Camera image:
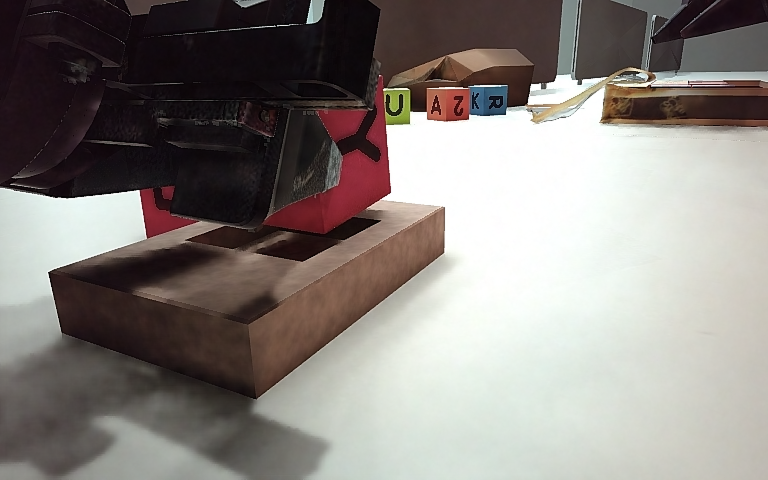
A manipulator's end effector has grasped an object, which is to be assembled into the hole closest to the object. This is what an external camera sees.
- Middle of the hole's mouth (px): [287, 229]
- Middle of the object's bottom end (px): [311, 205]
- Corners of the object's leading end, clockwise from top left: [225, 218], [301, 183], [392, 193], [324, 234]
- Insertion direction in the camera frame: [0.02, 0.95, 0.31]
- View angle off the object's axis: 71.7°
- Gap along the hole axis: 5.6 mm
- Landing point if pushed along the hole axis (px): [312, 218]
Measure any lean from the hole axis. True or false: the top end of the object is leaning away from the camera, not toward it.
False
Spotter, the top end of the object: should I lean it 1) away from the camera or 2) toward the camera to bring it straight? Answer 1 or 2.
1
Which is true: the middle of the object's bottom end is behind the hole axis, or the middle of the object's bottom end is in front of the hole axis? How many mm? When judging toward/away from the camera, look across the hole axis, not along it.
Behind, 15.4 mm
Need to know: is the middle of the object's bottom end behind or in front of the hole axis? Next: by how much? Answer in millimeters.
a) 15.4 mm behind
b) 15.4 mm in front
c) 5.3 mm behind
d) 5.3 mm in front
a
